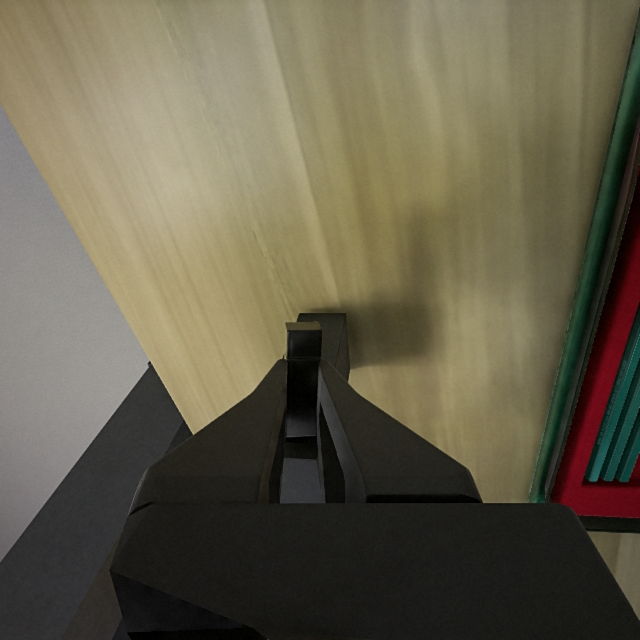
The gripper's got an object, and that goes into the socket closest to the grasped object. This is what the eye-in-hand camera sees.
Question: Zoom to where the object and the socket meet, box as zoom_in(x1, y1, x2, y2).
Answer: zoom_in(240, 310, 410, 480)
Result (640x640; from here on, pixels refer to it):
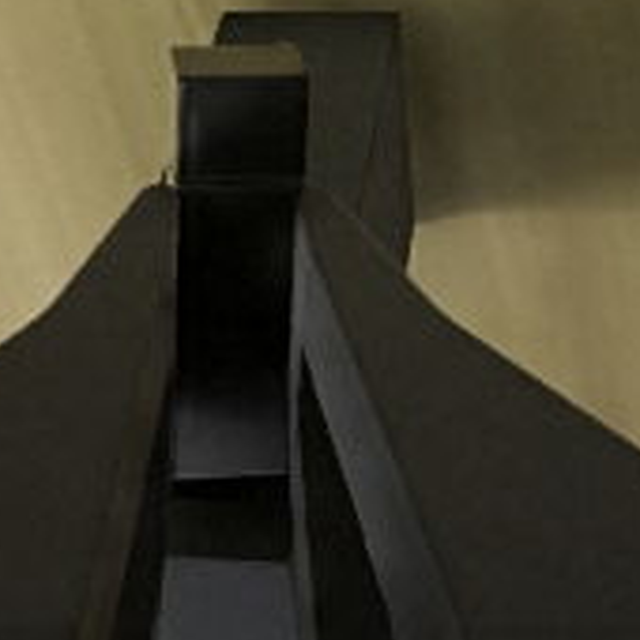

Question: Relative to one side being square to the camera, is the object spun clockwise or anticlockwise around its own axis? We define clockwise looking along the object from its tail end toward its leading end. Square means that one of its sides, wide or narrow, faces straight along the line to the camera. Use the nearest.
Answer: anticlockwise

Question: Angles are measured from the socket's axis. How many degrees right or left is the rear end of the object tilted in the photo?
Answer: 9° right.

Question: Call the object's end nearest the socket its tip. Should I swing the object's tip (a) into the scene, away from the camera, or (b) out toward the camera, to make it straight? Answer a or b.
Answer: a

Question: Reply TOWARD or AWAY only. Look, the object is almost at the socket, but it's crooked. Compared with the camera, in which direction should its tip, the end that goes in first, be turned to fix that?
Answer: AWAY

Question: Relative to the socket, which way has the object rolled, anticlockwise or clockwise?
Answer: anticlockwise

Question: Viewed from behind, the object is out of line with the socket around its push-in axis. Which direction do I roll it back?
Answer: Clockwise

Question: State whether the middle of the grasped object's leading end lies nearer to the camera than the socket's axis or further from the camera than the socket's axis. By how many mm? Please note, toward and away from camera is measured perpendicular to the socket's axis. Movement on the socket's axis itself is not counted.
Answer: 4 mm nearer

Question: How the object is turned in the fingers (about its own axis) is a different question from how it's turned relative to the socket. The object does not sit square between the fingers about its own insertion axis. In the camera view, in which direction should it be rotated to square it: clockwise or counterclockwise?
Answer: Clockwise

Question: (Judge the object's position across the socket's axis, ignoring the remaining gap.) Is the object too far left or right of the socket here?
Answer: right
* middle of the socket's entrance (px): (183, 462)
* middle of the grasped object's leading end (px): (226, 453)
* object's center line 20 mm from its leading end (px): (232, 257)
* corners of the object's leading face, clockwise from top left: (162, 432), (280, 426), (293, 476), (169, 483)
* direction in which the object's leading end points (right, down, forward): [-0.04, 0.95, 0.32]
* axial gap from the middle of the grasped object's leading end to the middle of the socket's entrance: 4 mm
